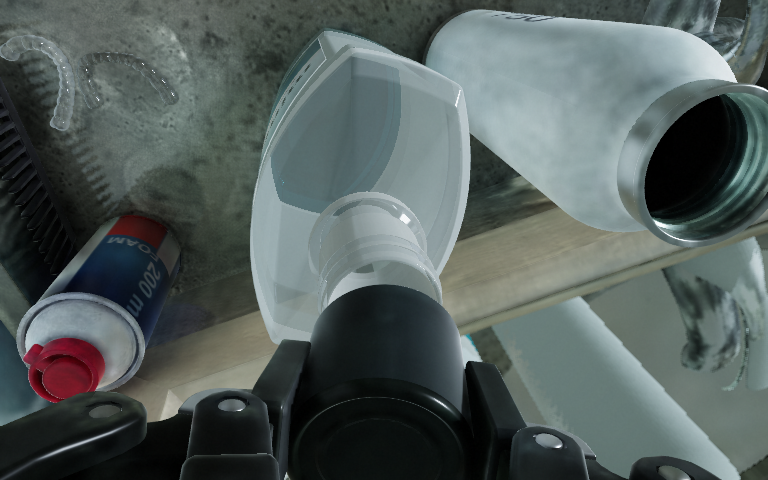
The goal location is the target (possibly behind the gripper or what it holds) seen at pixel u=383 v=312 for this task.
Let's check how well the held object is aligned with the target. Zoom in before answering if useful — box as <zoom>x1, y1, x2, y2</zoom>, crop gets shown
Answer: <zoom>210, 160, 530, 480</zoom>
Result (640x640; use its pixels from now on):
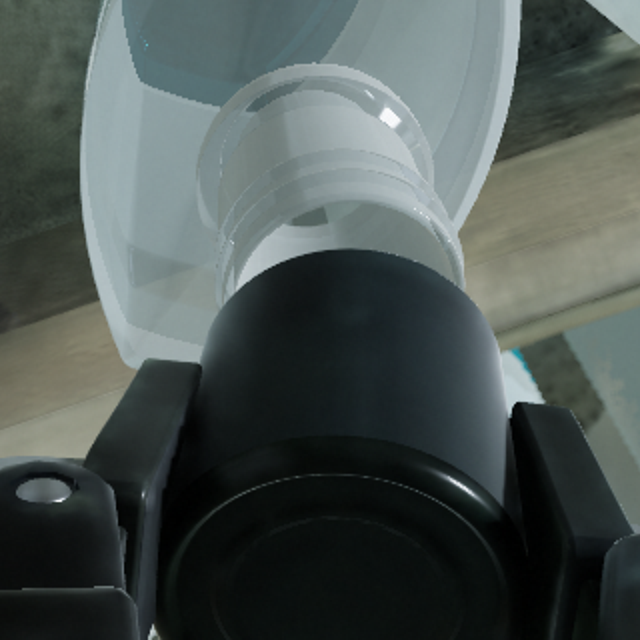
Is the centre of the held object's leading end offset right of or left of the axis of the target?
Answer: left
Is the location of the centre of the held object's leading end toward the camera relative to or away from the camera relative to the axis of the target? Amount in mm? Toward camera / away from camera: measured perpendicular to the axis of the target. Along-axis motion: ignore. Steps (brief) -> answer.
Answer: Leading end at [351, 376], target at [346, 304]
Gap along the axis ≈ 6.4 mm
Pushed straight on, it lands at [344, 350]
Its miss has a component of 44.5 px away from the camera
Scale that way ≈ 5.91 px/mm
Offset = 44.5 / 5.91 = 7.5 mm
Answer: away, 7.5 mm
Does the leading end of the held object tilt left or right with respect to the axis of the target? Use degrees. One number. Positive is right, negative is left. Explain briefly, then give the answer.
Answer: Leading end at [351, 376]
30 mm back along its center line: [341, 533]
If it were straight, that would be at [389, 531]
The difference has a component of 47.4 px left
At about 8.81 px/mm, that's 47.4 / 8.81 = 5.4 mm
Its tail end leans asin(5.4 / 30) = 10° that way, so its leading end points right
Answer: 10
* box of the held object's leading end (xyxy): [201, 246, 501, 493]
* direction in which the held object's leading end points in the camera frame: [0.04, -0.41, 0.91]
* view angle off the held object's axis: 36°
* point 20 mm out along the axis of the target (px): [369, 388]
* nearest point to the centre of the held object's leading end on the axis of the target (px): [353, 329]
